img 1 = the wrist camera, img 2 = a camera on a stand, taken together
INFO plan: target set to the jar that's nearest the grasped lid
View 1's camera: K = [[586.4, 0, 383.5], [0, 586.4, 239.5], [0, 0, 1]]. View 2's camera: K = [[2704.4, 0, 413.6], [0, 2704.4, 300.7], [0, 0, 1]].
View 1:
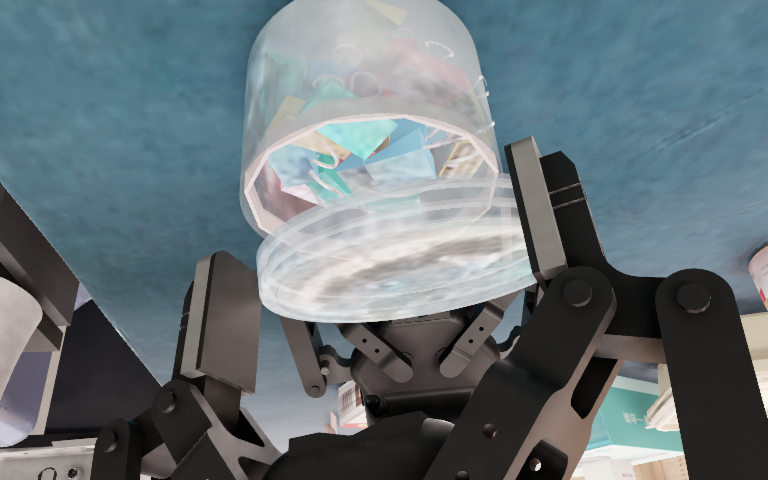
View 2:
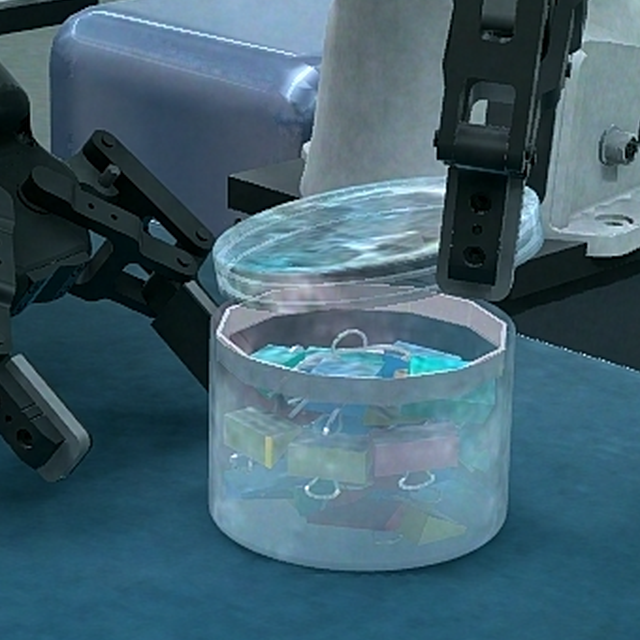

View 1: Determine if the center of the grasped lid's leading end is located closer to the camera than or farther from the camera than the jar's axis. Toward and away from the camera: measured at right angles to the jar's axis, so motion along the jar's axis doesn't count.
closer
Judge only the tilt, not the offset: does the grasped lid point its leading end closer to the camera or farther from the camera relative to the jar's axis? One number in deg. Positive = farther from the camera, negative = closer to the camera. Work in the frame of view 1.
-10
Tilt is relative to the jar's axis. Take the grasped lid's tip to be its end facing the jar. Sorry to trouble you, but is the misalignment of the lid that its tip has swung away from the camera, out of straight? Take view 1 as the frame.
No
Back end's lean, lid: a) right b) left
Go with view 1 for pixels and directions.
a
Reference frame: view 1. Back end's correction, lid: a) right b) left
b
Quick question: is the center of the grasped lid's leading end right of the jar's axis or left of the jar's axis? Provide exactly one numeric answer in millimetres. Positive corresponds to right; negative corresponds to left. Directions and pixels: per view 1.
13
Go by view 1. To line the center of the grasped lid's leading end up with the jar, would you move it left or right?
left
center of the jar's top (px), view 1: (373, 200)
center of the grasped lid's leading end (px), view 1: (414, 246)
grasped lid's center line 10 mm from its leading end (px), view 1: (419, 274)
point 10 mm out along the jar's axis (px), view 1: (374, 223)
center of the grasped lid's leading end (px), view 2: (381, 260)
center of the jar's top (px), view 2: (363, 328)
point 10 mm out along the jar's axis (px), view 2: (363, 298)
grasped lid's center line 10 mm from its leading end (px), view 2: (376, 229)
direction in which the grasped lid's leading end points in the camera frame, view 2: [0.15, 0.95, 0.28]
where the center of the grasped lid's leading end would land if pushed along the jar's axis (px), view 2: (378, 348)
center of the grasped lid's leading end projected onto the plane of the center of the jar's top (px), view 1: (405, 174)
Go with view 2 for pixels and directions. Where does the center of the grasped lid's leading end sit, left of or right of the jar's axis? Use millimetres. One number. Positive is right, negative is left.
5
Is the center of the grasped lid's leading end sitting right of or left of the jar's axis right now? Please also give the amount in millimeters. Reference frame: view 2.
5 mm right
